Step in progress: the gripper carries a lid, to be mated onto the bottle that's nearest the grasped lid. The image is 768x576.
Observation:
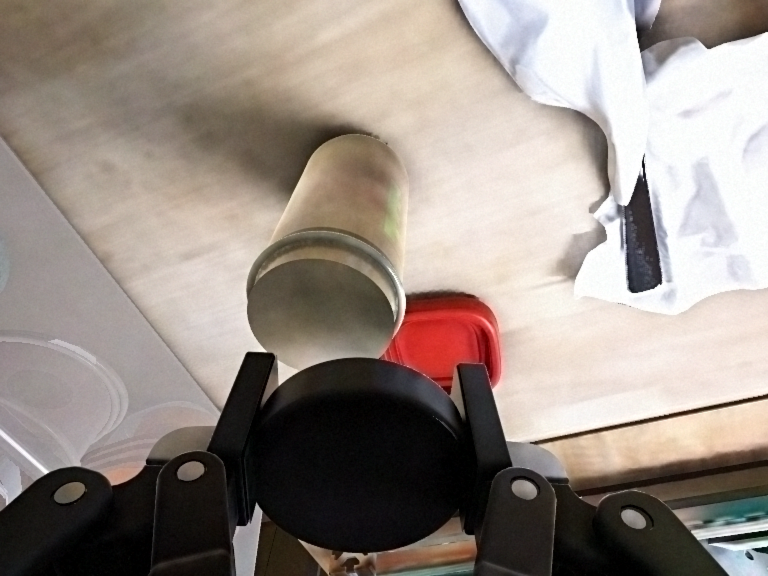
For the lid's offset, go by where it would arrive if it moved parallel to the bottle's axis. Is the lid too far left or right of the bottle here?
right
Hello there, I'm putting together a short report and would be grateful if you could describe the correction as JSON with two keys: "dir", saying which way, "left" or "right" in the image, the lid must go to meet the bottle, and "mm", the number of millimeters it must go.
{"dir": "left", "mm": 17}
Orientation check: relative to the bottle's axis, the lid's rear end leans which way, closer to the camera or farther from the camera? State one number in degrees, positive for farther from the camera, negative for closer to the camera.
-9
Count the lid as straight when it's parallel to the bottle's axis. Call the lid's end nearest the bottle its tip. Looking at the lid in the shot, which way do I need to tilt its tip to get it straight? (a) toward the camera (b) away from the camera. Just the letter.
a
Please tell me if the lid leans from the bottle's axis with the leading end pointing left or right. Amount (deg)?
left, 2°
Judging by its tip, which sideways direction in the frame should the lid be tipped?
Right
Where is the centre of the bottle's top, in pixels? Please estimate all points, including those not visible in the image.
(320, 321)
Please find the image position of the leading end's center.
(360, 443)
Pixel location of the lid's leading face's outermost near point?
(380, 358)
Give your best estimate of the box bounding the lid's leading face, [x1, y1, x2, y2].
[256, 356, 465, 515]
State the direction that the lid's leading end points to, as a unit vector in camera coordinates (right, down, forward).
[0.00, -0.45, 0.89]
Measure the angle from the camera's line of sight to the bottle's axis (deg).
40°
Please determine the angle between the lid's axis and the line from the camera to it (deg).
43°
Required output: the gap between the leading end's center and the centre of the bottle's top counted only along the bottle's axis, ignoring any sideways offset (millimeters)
42 mm
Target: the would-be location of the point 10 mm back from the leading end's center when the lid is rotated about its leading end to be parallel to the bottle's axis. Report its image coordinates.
(356, 479)
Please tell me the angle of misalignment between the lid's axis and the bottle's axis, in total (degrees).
9°
